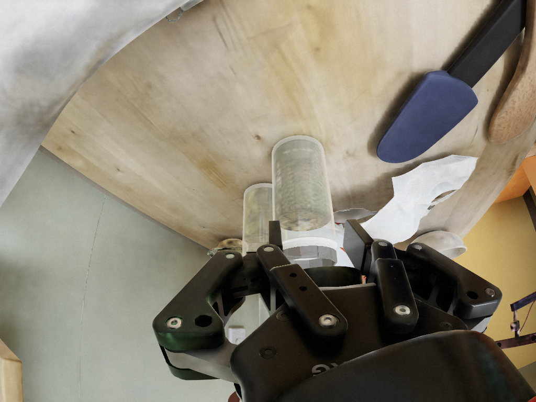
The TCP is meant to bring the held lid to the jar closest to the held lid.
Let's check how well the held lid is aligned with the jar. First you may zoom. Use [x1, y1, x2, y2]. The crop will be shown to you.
[220, 170, 410, 360]
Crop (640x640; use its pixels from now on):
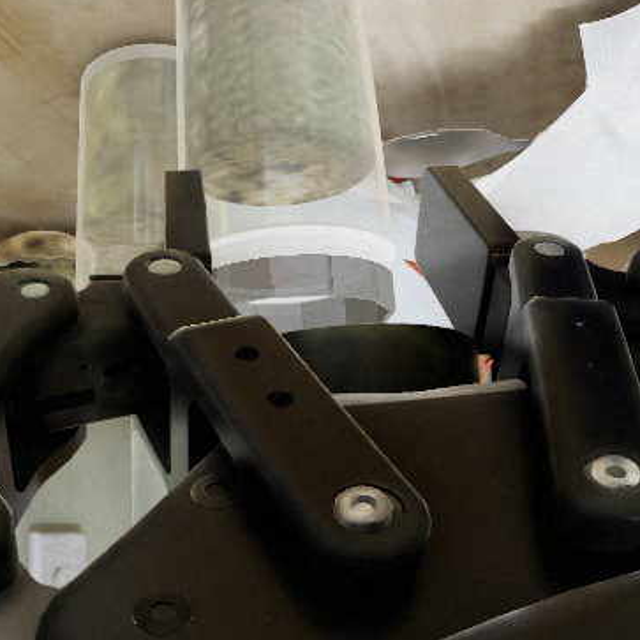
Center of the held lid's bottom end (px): [333, 365]
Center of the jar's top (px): [290, 323]
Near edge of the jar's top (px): [286, 296]
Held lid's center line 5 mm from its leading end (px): [335, 393]
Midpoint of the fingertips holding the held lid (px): [309, 209]
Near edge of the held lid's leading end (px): [334, 325]
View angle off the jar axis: 76°
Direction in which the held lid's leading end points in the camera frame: [-0.01, -0.85, 0.53]
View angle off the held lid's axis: 76°
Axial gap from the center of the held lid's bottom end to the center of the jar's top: 15.4 mm
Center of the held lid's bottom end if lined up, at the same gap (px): [295, 394]
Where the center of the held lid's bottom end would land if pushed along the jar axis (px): [326, 282]

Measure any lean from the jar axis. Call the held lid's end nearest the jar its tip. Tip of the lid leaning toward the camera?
No

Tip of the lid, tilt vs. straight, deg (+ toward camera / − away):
-3°

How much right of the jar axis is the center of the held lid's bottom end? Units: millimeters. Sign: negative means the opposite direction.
7.6

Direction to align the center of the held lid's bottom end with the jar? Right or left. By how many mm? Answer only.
Left, 7.6 mm

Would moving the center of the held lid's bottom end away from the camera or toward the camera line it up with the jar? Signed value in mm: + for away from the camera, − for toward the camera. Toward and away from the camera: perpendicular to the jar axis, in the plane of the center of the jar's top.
28.5

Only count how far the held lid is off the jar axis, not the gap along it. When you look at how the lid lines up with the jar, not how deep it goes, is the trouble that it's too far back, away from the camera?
No
